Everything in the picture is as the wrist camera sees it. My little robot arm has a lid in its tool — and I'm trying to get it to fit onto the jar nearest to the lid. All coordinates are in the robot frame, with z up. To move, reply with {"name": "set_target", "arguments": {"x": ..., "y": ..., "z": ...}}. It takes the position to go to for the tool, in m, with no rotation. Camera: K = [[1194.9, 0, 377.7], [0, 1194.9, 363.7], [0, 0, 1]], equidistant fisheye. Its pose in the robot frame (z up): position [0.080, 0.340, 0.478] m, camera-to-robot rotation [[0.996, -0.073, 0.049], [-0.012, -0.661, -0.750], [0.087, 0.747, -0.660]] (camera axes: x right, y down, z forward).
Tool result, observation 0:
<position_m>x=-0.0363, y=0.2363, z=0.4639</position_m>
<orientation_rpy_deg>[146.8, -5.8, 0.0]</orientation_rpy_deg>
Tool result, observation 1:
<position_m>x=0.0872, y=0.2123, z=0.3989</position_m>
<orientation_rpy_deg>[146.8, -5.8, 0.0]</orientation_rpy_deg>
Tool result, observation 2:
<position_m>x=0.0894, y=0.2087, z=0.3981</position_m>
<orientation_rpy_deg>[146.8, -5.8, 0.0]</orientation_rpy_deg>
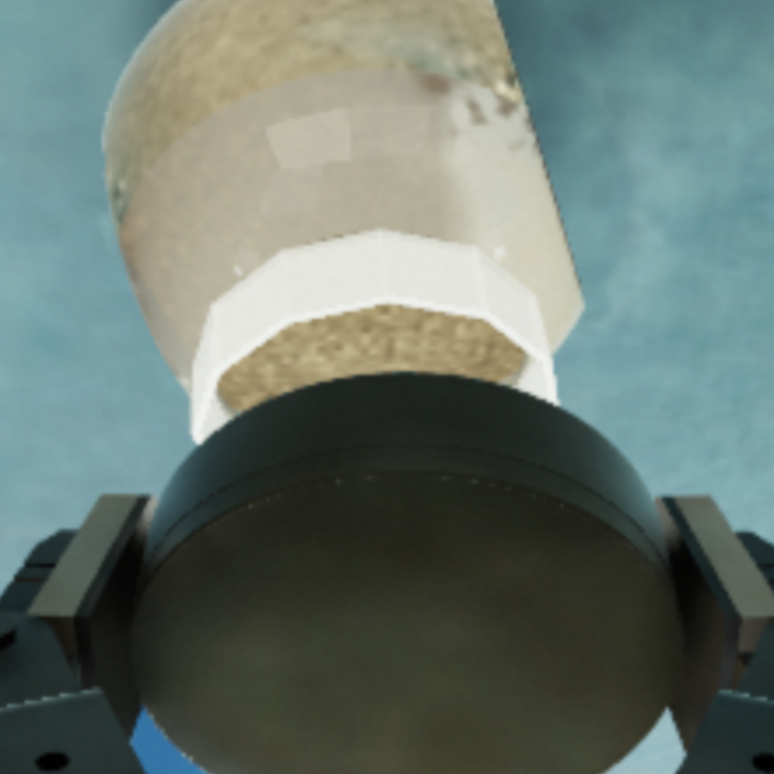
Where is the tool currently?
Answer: x=0.0894, y=0.2087, z=0.3981

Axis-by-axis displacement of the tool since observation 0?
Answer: x=0.1257, y=-0.0276, z=-0.0658

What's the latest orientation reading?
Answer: [146.8, -5.8, 0.0]

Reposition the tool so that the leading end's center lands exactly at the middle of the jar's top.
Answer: {"name": "set_target", "arguments": {"x": 0.0892, "y": 0.1908, "z": 0.3594}}
